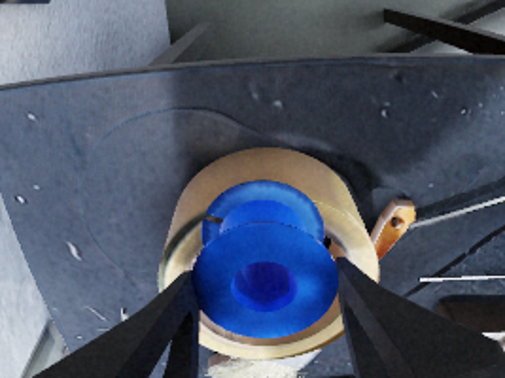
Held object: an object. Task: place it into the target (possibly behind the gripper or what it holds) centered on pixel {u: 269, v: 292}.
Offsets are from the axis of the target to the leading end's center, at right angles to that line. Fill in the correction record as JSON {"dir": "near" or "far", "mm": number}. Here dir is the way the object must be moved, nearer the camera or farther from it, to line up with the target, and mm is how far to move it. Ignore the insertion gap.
{"dir": "far", "mm": 35.7}
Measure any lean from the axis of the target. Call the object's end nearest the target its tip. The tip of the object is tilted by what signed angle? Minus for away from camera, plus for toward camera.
-3°
